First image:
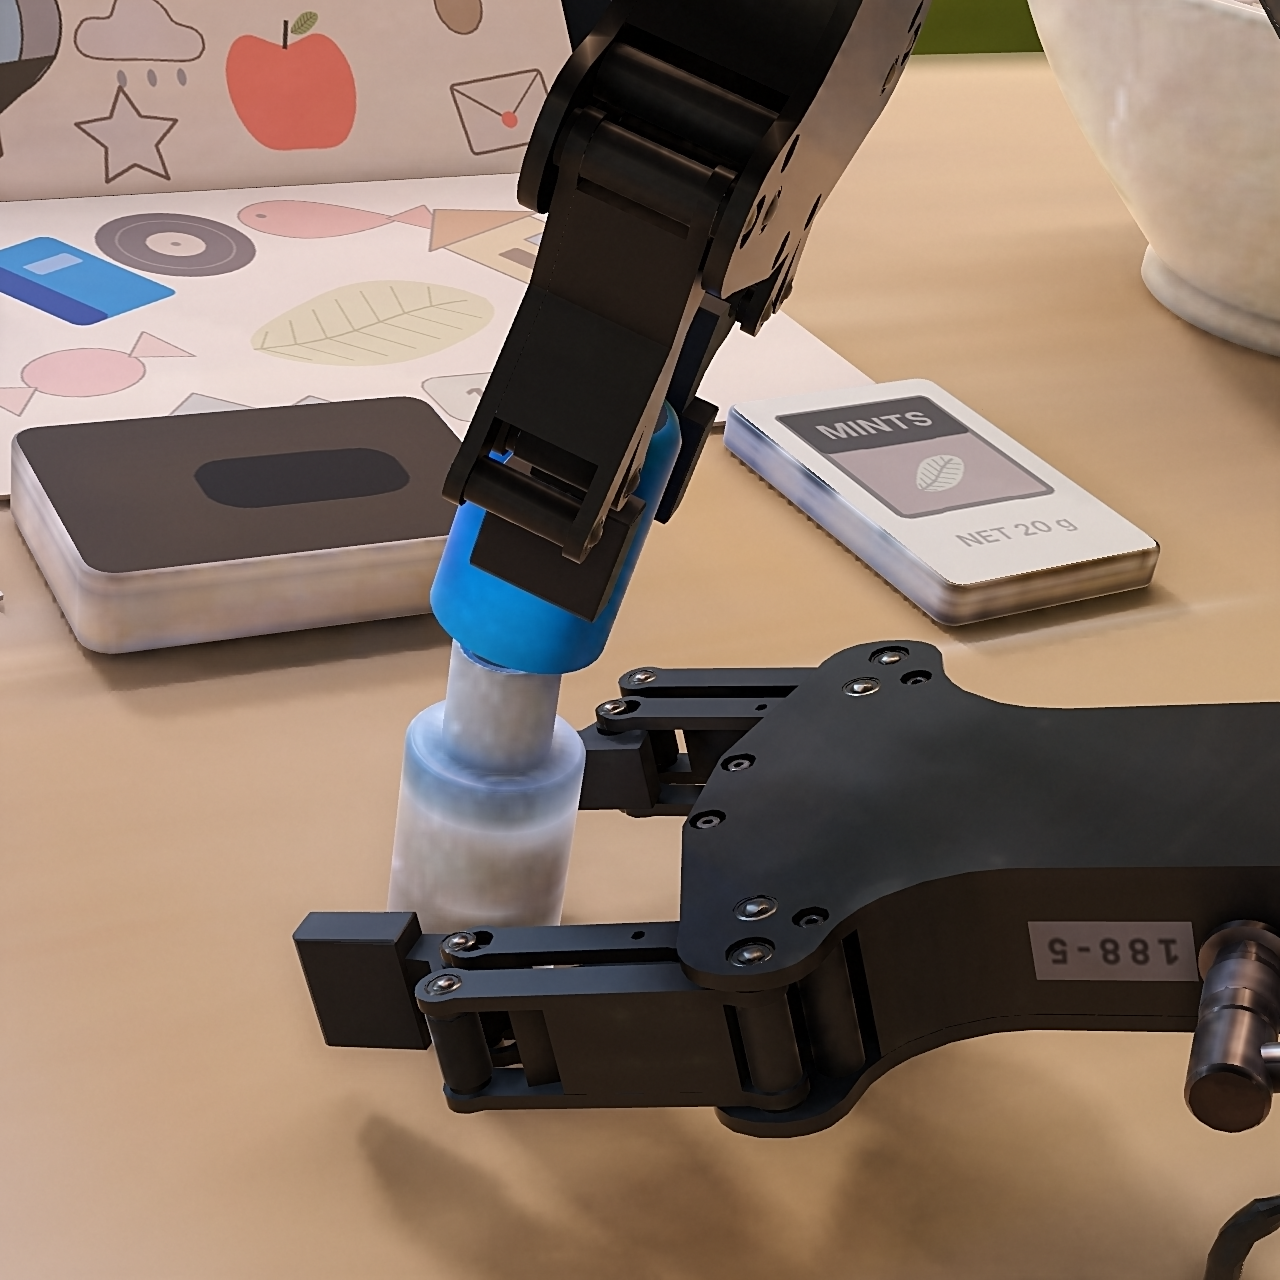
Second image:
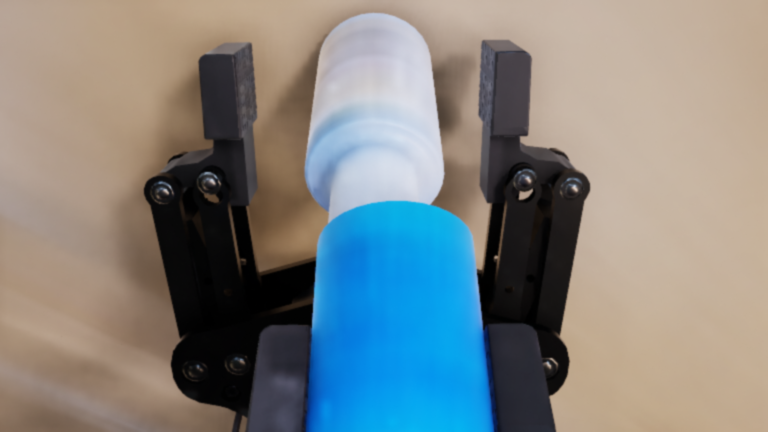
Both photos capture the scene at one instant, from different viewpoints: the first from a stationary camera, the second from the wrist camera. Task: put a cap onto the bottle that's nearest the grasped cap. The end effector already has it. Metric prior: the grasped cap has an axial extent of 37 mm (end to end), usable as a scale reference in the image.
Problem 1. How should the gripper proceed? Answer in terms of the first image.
Tilt the cap's rear end 10° left and 3° away from the camera, pivoting on its leading end. Shift the cap 0.8 mm left and 3.5 mm towards the camera. Then slide it straight on.

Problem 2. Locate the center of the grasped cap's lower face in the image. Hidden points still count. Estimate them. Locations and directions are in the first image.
(518, 616)

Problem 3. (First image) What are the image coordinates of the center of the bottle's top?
(508, 646)

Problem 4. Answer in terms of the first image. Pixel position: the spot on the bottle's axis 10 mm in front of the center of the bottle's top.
(516, 585)

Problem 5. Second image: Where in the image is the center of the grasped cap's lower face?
(395, 249)

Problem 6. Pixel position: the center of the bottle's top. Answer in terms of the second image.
(374, 238)

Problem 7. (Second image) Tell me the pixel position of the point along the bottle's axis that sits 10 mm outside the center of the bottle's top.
(374, 281)

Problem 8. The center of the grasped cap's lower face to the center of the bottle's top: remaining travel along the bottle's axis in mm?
2.9 mm

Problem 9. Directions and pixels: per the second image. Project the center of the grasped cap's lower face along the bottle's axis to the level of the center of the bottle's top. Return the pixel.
(395, 236)

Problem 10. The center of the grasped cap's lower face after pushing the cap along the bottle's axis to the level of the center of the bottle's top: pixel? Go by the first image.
(516, 634)
